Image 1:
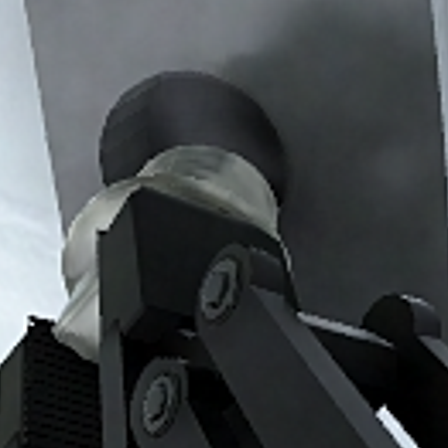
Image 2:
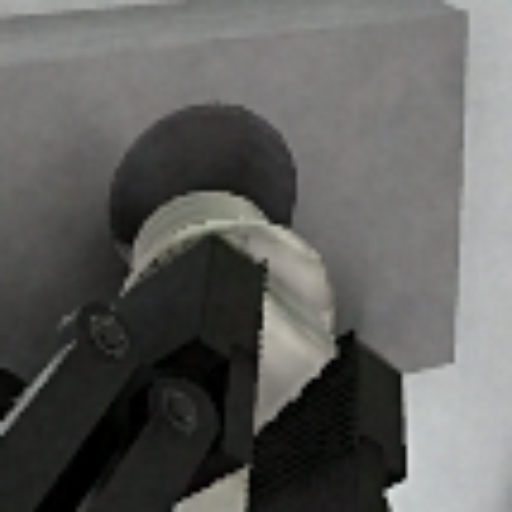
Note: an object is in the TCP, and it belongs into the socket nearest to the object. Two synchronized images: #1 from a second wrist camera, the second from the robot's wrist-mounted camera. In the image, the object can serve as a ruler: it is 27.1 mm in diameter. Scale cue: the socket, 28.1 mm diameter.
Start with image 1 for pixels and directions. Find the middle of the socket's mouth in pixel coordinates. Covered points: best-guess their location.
[189, 167]
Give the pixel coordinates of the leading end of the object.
[205, 206]
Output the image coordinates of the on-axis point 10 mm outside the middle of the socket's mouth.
[163, 190]
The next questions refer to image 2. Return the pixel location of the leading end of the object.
[203, 252]
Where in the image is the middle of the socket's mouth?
[205, 199]
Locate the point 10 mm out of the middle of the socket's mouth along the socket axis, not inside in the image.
[231, 224]
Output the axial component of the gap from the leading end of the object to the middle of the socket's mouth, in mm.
7.5 mm
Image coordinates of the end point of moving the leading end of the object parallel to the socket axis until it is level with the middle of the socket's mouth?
[184, 232]
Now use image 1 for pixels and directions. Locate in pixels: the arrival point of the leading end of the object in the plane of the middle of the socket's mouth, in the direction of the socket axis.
[223, 188]
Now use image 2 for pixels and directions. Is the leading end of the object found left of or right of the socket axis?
left
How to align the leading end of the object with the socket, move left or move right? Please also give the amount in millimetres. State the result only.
right, 3.2 mm
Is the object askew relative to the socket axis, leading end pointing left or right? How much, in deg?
right, 11°
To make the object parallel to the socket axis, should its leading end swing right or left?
left
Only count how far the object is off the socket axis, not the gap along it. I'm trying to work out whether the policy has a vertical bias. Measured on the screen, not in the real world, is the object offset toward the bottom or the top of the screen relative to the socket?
Bottom
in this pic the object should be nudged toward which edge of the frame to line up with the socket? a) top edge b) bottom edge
a
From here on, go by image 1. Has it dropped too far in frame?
Yes
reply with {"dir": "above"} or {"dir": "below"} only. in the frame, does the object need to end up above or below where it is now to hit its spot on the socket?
{"dir": "above"}
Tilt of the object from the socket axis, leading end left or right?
left
